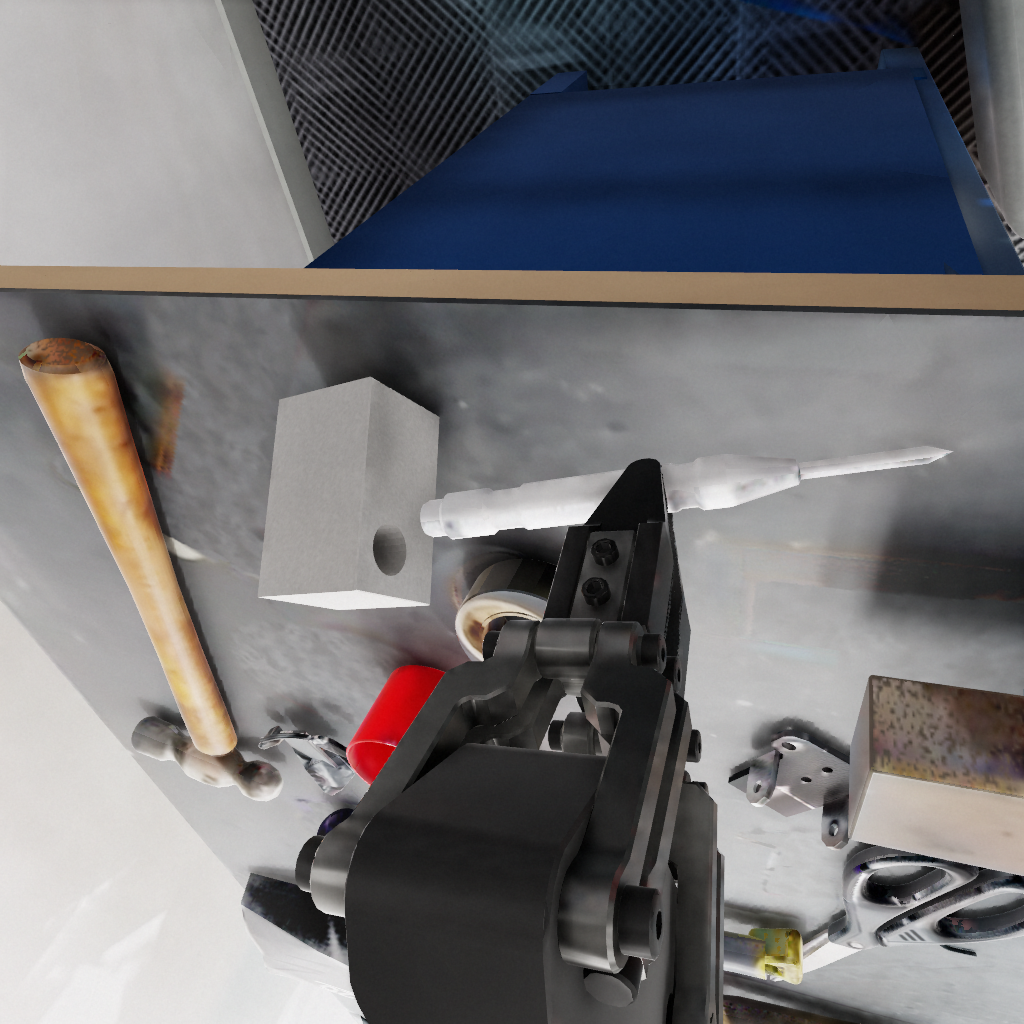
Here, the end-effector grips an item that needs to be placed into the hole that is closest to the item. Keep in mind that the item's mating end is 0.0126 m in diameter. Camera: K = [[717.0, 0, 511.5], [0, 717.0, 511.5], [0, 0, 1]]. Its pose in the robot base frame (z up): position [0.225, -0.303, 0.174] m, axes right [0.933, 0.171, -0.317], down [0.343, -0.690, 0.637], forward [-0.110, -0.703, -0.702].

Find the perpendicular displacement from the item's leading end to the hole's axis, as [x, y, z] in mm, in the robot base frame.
[3.5, -5.1, 3.8]

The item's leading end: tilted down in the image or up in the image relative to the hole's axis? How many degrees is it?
down, 1 degree

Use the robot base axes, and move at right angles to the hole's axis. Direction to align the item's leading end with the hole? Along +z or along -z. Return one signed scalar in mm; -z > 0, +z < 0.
-4

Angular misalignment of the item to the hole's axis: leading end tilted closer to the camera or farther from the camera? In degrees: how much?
closer, 10 degrees

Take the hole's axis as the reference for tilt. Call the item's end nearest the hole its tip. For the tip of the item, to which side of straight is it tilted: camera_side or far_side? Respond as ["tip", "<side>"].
["tip", "camera_side"]

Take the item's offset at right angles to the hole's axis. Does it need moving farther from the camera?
Yes.

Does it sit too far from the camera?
No.

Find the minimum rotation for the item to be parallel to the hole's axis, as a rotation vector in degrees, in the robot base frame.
[5, -7, 6]

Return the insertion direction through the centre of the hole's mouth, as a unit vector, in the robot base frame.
[-0.83, -0.56, 0.00]
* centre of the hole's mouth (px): [390, 549]
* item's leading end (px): [426, 519]
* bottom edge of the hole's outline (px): [393, 575]
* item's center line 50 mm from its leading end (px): [603, 496]
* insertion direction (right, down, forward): [-0.87, 0.10, 0.49]
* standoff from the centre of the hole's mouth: 14 mm
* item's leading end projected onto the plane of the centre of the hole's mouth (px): [385, 524]
